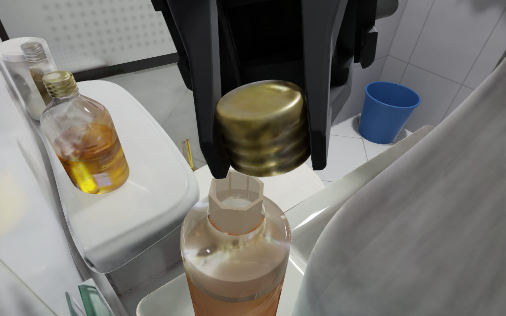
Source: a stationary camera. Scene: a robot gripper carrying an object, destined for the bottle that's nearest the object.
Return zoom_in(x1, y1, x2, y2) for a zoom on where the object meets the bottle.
zoom_in(190, 80, 380, 270)
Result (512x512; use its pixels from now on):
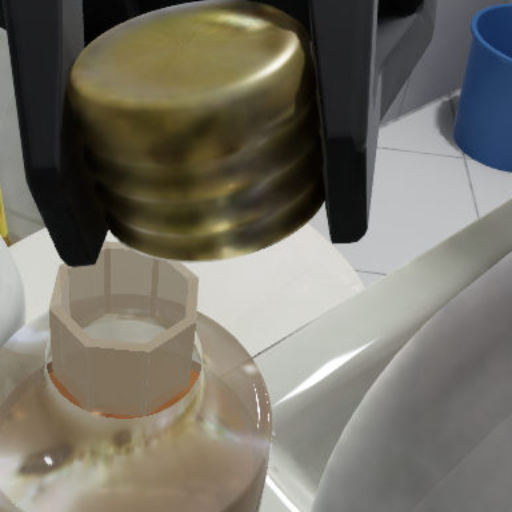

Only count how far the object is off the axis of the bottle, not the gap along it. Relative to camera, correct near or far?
Far

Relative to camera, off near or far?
Near

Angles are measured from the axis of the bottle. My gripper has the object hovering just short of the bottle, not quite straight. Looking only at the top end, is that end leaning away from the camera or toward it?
Away from the camera.

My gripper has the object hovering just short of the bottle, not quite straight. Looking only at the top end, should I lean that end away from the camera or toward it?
Toward the camera.

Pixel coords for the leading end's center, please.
(214, 187)

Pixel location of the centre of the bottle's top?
(126, 292)

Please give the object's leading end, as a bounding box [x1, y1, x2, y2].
[103, 127, 330, 262]

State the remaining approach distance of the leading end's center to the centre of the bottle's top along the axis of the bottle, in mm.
21.8 mm

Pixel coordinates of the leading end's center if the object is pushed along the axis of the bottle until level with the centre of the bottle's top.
(199, 313)
